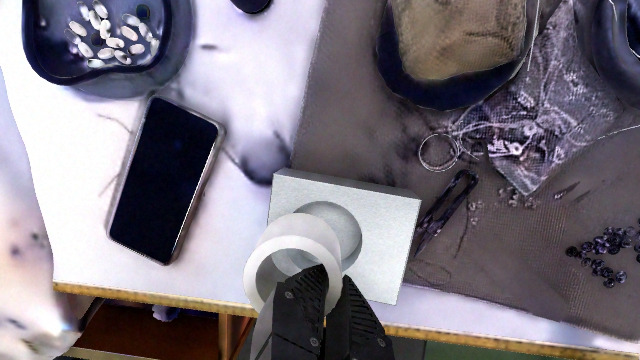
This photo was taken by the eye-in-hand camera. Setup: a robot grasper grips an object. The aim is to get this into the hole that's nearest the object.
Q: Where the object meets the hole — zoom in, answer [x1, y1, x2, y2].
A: [220, 80, 450, 310]
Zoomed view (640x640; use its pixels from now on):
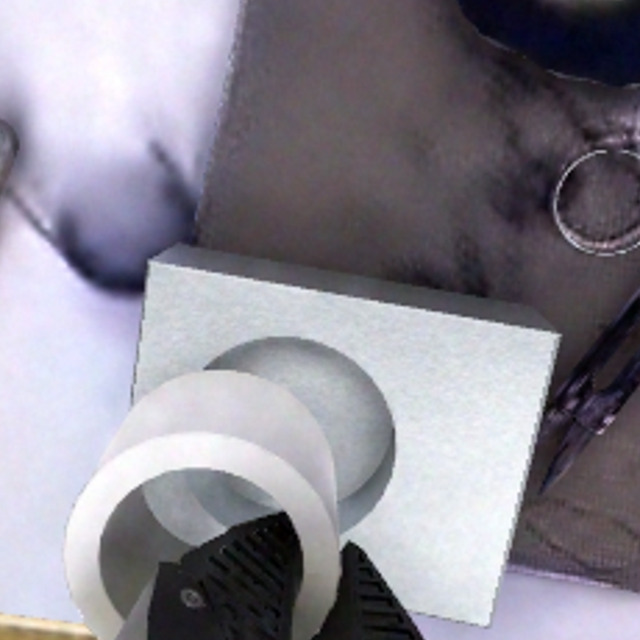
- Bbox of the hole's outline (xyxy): [175, 336, 396, 546]
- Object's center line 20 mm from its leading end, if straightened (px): (208, 508)
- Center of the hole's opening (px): (284, 444)
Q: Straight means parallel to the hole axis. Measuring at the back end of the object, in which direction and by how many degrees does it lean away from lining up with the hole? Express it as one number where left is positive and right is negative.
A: -4°
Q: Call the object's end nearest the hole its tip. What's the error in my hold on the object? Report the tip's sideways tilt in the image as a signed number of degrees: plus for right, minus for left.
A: -4°
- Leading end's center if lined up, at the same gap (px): (278, 470)
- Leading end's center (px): (221, 476)
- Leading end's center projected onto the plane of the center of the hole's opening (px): (232, 450)
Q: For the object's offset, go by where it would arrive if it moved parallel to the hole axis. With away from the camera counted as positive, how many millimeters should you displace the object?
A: -7.3 mm
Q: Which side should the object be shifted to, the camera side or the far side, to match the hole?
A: The camera side, 7.3 mm.
